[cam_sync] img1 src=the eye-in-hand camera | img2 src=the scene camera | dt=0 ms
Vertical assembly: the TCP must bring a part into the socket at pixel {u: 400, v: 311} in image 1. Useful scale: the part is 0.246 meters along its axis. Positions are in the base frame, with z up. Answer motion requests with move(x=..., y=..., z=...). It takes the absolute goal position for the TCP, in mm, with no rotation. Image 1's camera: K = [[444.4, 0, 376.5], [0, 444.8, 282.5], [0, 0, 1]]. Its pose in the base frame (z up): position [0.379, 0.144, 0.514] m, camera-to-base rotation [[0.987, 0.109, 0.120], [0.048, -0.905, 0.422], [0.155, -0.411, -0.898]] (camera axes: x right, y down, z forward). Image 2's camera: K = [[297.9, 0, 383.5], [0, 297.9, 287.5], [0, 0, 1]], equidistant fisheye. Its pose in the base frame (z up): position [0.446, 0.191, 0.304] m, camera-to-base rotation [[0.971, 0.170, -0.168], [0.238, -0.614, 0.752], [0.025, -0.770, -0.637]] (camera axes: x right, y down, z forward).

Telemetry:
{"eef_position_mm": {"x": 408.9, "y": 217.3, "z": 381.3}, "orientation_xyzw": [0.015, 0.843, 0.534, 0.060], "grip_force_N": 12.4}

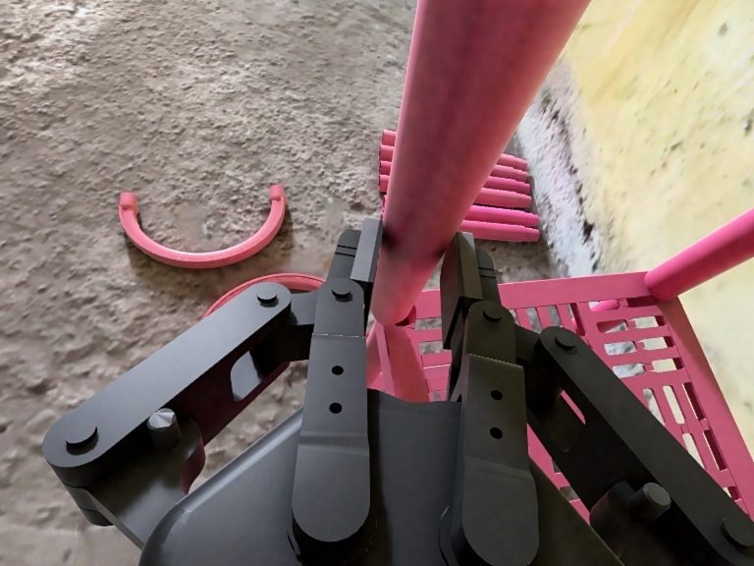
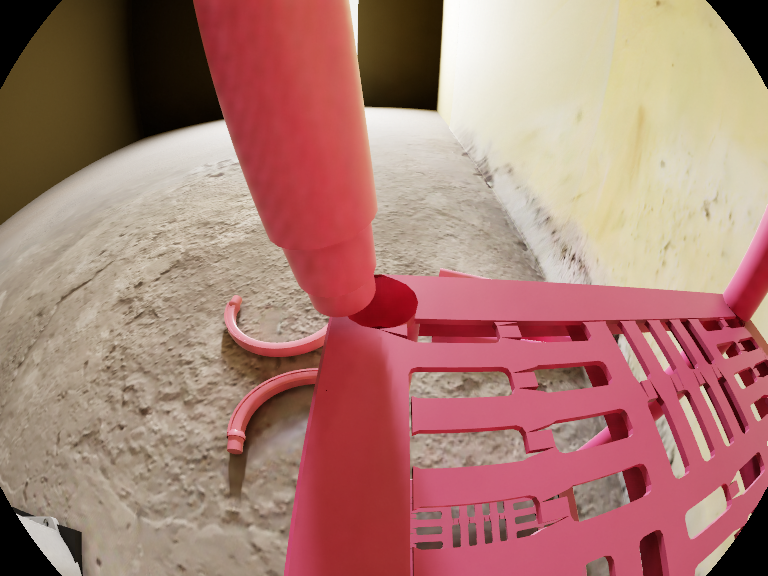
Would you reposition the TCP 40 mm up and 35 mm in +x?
move(x=443.9, y=217.3, z=421.3)
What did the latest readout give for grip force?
12.4 N
